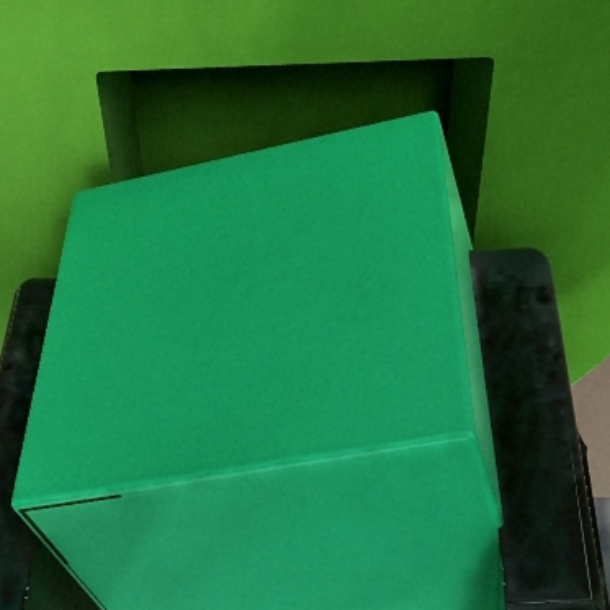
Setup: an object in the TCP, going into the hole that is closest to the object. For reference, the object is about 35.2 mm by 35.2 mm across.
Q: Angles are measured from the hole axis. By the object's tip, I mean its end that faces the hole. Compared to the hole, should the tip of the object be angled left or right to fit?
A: Left.

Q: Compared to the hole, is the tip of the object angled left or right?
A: Right.

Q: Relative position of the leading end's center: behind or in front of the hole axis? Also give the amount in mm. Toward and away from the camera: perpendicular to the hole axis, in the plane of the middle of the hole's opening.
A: 5.0 mm behind

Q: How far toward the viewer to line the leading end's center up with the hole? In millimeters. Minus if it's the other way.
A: +5.0

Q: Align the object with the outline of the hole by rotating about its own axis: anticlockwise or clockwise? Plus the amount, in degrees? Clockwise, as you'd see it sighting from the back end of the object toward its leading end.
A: 15° clockwise

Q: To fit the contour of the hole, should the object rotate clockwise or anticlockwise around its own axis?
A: Clockwise

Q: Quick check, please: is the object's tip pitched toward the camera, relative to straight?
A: Yes

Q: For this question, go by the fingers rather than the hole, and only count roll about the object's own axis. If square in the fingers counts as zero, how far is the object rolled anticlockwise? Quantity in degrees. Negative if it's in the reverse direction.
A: +9

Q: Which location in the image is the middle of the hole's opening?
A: x=296, y=220

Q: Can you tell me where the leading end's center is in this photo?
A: x=299, y=276

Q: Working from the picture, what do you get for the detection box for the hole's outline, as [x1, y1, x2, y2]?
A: [94, 56, 494, 350]

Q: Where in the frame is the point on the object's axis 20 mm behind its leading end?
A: x=298, y=437

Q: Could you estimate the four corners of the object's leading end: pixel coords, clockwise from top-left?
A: x=72, y=190, x=436, y=106, x=500, y=352, x=197, y=403

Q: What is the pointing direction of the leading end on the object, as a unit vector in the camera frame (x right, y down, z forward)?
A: [0.05, -0.74, 0.67]

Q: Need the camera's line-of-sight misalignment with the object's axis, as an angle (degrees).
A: 47

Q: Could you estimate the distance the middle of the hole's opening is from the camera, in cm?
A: 11.6 cm

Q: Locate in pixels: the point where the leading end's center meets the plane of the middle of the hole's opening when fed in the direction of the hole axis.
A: x=299, y=257

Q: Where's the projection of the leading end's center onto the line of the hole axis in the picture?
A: x=296, y=239

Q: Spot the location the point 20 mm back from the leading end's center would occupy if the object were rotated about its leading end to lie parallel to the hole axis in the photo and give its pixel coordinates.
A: x=305, y=424

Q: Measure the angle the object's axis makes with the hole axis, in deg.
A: 5
